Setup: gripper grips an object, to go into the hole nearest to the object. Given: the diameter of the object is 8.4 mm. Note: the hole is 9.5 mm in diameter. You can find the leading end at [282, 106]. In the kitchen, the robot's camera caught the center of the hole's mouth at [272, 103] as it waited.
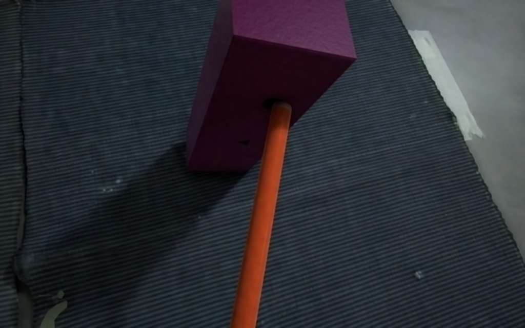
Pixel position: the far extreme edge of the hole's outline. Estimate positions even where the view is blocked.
[273, 109]
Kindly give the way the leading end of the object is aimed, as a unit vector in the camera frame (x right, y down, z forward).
[0.18, -0.93, 0.33]
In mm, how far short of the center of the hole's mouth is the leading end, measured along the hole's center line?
2.7 mm
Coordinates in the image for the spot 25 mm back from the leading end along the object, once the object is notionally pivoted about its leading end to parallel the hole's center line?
[288, 161]
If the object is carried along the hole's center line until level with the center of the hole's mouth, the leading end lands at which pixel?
[281, 101]
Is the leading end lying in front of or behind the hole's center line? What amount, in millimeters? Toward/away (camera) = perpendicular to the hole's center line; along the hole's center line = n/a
1.4 mm in front
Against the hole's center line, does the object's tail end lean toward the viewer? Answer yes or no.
Yes
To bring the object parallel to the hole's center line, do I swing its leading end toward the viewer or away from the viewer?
Toward
